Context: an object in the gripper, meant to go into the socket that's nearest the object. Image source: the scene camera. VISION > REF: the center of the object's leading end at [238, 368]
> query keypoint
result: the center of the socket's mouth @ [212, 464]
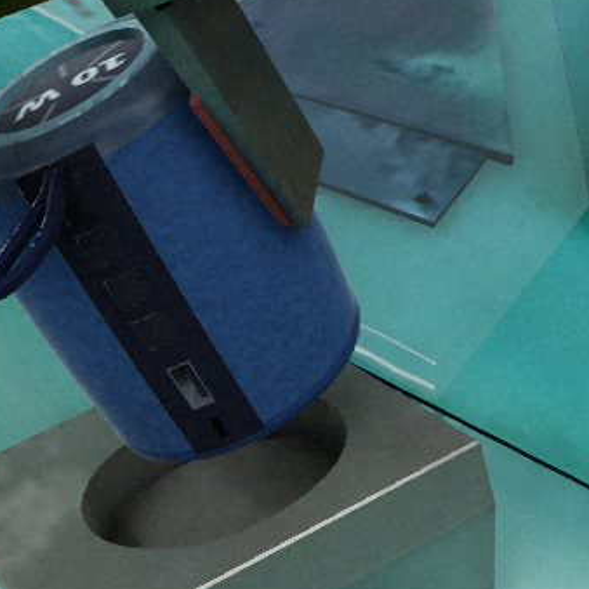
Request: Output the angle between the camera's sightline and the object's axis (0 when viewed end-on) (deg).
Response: 60
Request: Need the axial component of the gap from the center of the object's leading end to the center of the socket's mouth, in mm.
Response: 19.7
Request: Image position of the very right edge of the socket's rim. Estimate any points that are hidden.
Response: [344, 416]
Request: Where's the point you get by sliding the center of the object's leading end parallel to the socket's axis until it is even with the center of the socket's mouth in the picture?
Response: [259, 429]
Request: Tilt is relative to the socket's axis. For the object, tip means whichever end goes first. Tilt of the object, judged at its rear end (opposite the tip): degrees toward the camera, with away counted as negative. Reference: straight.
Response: 6°
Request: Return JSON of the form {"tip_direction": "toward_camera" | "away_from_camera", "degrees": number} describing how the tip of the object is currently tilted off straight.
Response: {"tip_direction": "away_from_camera", "degrees": 6}
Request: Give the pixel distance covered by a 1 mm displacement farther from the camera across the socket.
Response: 1.7
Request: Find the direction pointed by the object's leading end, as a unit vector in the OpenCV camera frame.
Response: [0.41, 0.68, 0.60]
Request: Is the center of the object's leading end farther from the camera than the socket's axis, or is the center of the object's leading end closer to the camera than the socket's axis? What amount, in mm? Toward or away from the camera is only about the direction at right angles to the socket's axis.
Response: 10.3 mm farther
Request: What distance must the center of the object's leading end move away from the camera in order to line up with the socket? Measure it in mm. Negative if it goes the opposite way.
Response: -10.3
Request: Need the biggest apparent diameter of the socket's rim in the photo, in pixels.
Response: 279
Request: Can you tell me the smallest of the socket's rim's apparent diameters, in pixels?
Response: 133
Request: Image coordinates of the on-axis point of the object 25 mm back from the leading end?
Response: [195, 296]
